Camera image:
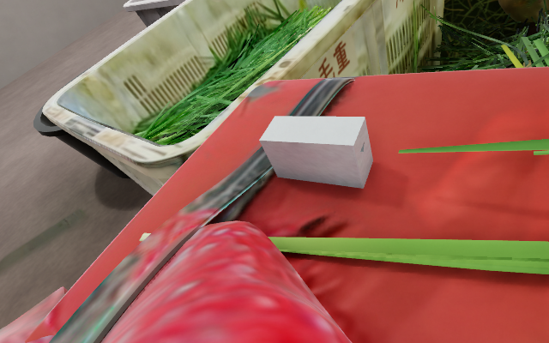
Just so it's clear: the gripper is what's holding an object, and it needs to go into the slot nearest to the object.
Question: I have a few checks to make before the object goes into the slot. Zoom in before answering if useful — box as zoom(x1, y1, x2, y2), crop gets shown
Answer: zoom(350, 60, 520, 230)
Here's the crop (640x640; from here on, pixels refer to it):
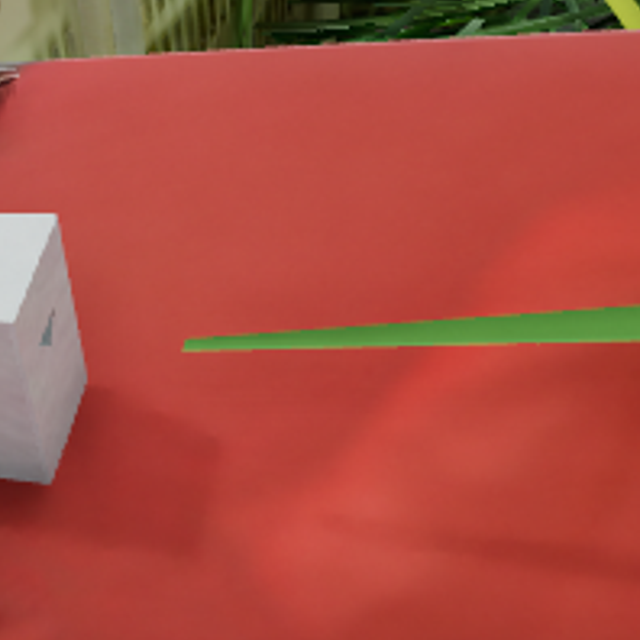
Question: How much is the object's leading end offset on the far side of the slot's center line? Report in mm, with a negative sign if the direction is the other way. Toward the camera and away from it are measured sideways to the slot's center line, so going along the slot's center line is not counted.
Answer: -4
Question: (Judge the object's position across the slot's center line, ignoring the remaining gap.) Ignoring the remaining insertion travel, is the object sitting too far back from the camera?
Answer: No.
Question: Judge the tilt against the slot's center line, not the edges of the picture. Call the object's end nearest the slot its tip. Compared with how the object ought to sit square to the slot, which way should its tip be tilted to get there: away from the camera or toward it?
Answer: Toward it
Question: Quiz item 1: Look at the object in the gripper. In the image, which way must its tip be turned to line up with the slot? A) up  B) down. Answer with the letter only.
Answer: A
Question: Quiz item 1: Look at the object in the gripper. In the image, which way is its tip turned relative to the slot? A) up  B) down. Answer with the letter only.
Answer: B
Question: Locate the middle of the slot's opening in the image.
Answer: [48, 336]
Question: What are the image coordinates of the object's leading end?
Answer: [184, 346]
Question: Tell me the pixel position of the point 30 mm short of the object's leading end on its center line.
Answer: [522, 331]
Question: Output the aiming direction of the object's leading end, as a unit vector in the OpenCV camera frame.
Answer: [-0.79, 0.01, 0.61]
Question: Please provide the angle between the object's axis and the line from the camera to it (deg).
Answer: 73.9°
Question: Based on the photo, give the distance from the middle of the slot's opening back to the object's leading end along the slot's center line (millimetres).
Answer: 16 mm
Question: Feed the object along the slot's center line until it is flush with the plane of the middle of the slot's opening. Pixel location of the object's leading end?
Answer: [38, 337]
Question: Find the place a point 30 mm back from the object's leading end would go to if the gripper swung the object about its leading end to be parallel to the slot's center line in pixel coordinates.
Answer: [520, 366]
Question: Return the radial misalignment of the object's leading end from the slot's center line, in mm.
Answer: 4 mm
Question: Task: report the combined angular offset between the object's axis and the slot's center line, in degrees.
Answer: 8.2°
